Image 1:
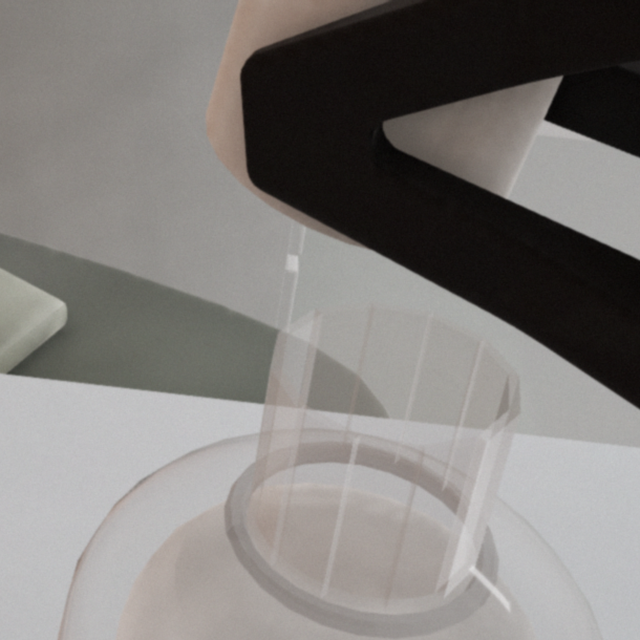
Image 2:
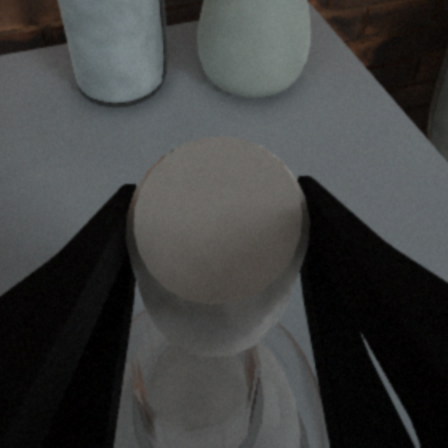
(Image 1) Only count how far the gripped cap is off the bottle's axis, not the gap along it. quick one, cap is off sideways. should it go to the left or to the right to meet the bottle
to the right
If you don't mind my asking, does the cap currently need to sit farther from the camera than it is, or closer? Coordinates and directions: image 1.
closer
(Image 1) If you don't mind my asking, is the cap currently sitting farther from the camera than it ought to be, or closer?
farther
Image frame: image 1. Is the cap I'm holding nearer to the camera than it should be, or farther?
It's farther than it should be.
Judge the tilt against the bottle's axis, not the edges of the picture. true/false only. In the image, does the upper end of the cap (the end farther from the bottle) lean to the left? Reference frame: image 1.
false
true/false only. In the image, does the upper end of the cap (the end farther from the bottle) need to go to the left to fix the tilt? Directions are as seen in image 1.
true
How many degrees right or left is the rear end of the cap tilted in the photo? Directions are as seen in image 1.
10° right.
